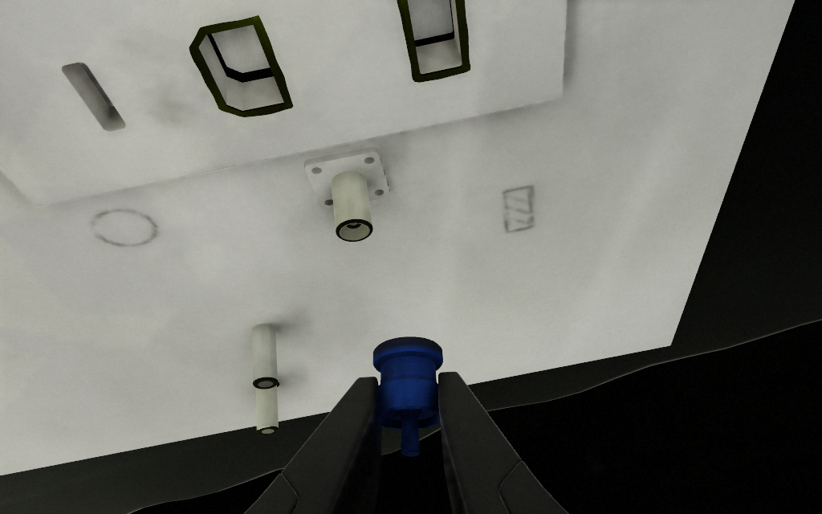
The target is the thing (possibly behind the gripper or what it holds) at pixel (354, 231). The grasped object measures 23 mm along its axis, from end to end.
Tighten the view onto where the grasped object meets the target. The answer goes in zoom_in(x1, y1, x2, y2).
zoom_in(220, 160, 570, 510)
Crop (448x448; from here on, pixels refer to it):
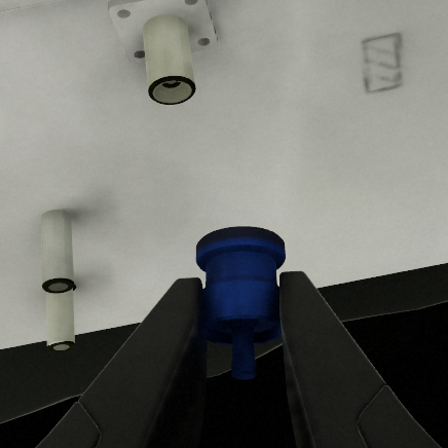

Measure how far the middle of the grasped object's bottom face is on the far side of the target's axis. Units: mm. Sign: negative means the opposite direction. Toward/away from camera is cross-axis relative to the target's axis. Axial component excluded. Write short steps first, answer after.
Leading end at (240, 243), target at (172, 92)
Gap along the axis ≈ 29.8 mm
Pushed straight on, it lands at (217, 99)
Its miss has a component of 13.3 px further from the camera
Scale that way ≈ 3.2 px/mm
Offset = 13.3 / 3.2 = 4.2 mm
=> 4.2

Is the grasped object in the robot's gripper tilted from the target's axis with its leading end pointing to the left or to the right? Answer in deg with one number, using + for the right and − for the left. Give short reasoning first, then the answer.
Leading end at (240, 243)
20 mm back along its center line: (243, 360)
If it were straight, that would be at (258, 358)
The difference has a component of 15.4 px to the left
At about 6.45 px/mm, that's 15.4 / 6.45 = 2.4 mm
Its tail end leans asin(2.4 / 20) = 7° that way, so its leading end points to the right
=> 7
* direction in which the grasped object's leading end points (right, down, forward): [-0.02, -0.84, 0.54]
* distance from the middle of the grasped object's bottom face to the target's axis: 9.0 mm
